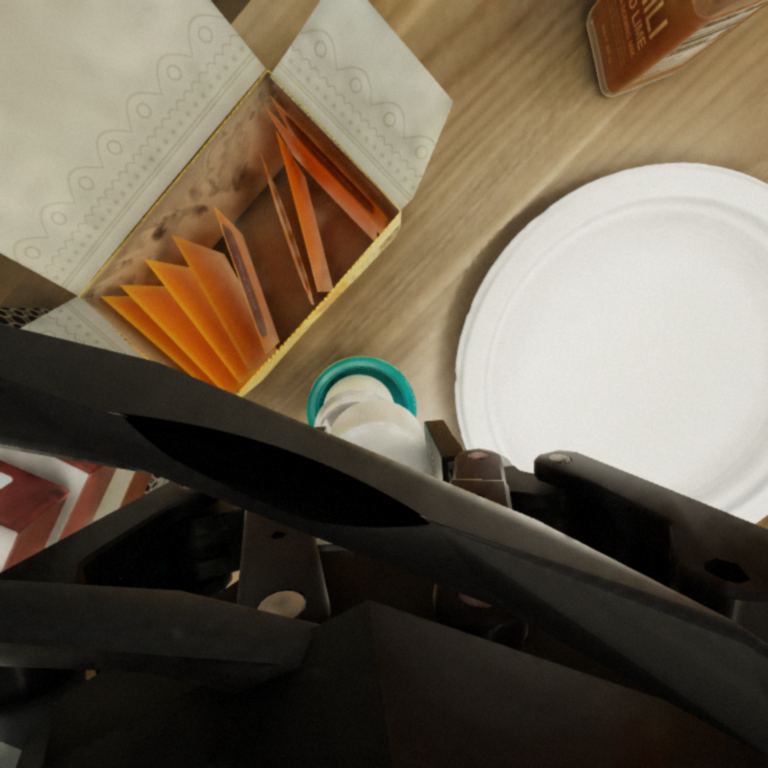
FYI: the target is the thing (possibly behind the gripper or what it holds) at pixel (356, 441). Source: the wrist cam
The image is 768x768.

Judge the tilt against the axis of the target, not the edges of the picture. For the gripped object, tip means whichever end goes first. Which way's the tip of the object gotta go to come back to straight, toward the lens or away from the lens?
Away

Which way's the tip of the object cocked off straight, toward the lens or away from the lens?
Toward

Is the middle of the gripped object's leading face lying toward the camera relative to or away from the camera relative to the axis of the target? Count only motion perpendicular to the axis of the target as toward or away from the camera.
Toward

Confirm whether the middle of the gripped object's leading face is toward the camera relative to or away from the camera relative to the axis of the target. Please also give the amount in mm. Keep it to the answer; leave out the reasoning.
Toward, 3 mm
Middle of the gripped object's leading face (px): (376, 444)
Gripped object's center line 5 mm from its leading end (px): (376, 451)
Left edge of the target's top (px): (314, 439)
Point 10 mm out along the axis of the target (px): (355, 451)
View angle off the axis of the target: 19°
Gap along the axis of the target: 9 mm
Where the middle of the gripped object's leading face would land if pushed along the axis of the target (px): (376, 435)
